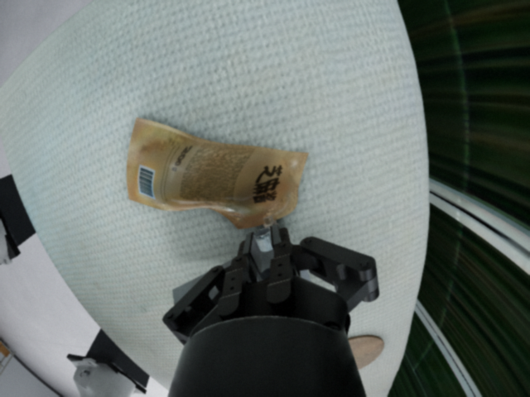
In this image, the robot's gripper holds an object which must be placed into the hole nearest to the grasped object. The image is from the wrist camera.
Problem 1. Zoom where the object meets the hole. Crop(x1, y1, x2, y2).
crop(220, 210, 320, 310)
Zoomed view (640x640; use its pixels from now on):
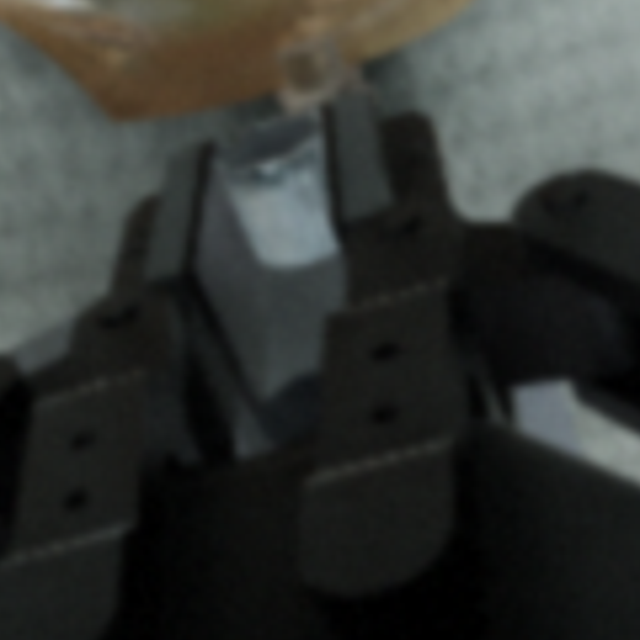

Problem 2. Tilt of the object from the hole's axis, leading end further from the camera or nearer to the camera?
nearer

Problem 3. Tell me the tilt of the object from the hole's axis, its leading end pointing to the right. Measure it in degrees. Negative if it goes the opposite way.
0

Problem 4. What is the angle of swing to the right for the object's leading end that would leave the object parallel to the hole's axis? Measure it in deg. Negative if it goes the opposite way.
0
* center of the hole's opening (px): (313, 407)
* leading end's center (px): (312, 240)
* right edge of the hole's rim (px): (367, 384)
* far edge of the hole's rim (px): (300, 375)
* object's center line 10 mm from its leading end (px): (286, 178)
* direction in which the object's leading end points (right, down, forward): [0.35, 0.91, 0.23]
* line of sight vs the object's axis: 65°
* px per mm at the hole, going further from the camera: 4.1
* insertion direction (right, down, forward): [0.33, 0.88, 0.35]
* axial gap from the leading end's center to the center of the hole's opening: 26.9 mm
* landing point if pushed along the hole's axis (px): (371, 382)
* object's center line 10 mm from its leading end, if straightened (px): (287, 181)
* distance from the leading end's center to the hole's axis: 9.2 mm
